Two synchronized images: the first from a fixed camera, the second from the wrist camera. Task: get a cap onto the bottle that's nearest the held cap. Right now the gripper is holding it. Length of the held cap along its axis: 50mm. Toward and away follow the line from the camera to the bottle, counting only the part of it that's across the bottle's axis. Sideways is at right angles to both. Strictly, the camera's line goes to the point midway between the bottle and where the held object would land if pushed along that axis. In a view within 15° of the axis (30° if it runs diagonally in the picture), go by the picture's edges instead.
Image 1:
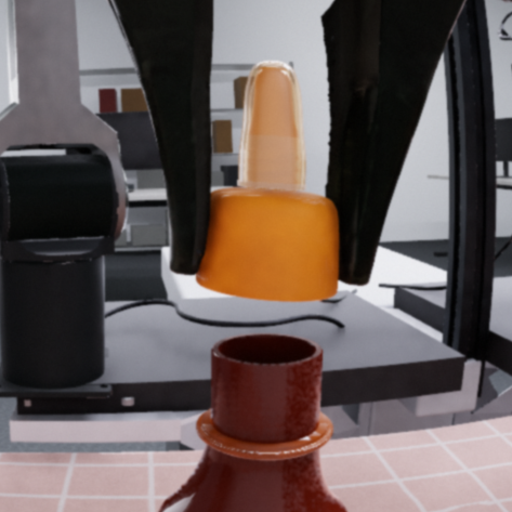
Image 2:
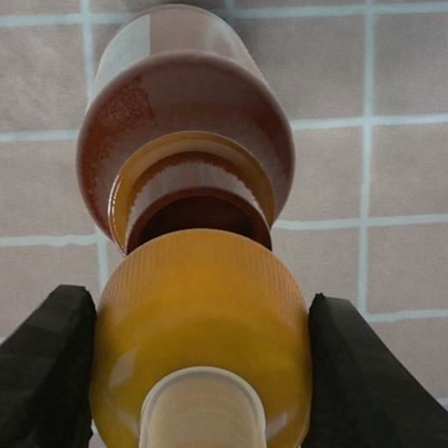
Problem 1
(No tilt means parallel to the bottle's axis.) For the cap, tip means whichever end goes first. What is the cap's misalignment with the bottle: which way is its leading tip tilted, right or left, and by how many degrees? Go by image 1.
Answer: Left, 5 degrees

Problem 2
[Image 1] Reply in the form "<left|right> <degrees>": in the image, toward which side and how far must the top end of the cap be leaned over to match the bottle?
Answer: left 5

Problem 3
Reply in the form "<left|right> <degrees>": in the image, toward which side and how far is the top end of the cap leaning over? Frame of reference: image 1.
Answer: right 5

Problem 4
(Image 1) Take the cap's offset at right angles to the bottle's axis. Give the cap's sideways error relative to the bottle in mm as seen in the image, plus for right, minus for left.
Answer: -0.6 mm

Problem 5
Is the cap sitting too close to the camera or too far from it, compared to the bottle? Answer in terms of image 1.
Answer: Too far

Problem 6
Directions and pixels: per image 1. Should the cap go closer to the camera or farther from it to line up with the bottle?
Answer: Closer

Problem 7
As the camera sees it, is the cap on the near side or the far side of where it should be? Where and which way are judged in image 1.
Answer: the far side
